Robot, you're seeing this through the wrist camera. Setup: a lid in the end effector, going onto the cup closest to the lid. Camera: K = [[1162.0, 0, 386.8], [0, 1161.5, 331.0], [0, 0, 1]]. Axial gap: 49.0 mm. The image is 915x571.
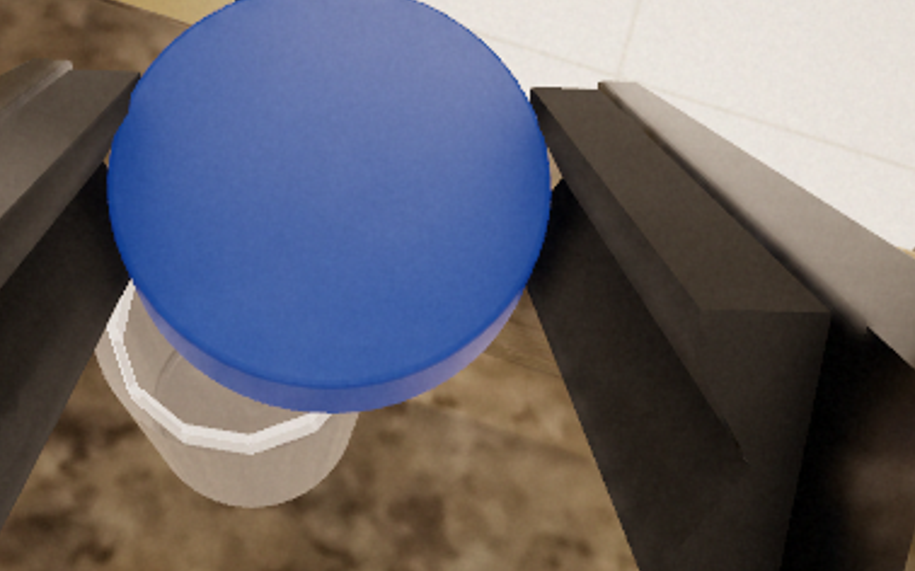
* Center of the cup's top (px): [240, 315]
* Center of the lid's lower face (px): [331, 211]
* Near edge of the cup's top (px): [245, 442]
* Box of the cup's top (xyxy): [109, 197, 369, 441]
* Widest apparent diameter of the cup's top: 261 px
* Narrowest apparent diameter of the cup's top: 241 px
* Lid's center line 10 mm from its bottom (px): [331, 173]
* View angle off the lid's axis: 23°
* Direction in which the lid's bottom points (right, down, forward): [-0.05, 0.30, 0.95]
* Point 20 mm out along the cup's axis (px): [233, 265]
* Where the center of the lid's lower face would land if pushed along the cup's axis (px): [323, 349]
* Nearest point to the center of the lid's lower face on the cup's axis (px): [218, 166]
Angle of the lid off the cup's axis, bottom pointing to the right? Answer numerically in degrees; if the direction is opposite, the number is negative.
1
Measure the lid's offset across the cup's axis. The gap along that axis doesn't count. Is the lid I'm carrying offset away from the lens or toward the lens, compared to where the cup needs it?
It's offset toward the lens.
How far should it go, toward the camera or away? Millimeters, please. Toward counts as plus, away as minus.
-6.1 mm
